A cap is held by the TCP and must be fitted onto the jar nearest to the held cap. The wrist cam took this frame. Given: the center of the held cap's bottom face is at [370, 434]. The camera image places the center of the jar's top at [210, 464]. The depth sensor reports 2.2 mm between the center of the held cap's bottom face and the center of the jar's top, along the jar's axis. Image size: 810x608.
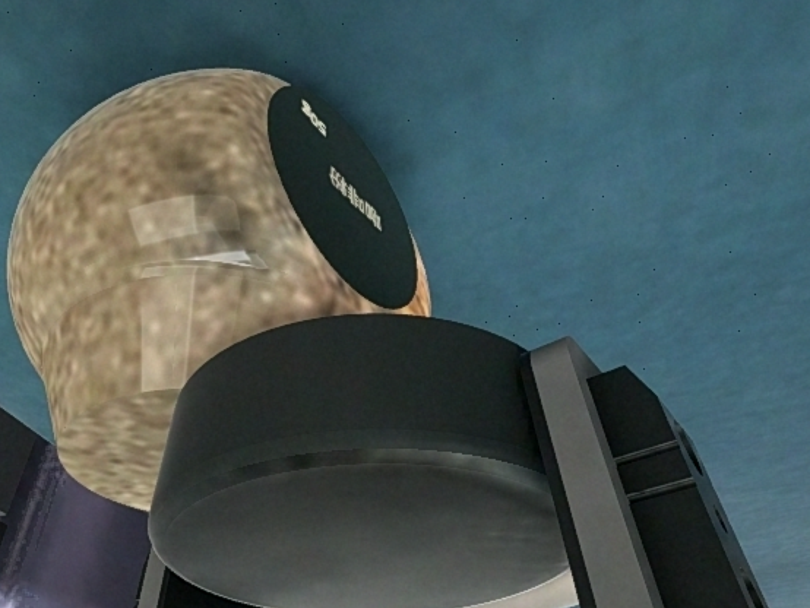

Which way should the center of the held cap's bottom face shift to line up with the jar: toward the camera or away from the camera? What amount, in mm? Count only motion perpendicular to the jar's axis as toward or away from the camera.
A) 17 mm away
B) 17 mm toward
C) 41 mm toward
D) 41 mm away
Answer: A
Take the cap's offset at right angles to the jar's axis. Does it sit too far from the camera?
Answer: No.
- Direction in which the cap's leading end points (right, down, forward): [-0.01, -0.68, 0.73]
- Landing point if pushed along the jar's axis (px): [369, 422]
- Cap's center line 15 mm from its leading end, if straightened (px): [376, 526]
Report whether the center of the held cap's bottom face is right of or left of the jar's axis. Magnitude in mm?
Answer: Right, 28 mm
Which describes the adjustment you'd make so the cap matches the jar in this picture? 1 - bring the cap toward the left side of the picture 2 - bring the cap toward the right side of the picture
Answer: 1
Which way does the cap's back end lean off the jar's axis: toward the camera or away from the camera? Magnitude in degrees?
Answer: Toward, 1°
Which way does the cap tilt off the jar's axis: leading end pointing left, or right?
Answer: Right
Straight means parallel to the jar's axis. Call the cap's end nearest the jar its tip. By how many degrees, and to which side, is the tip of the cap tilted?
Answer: 2° to the right
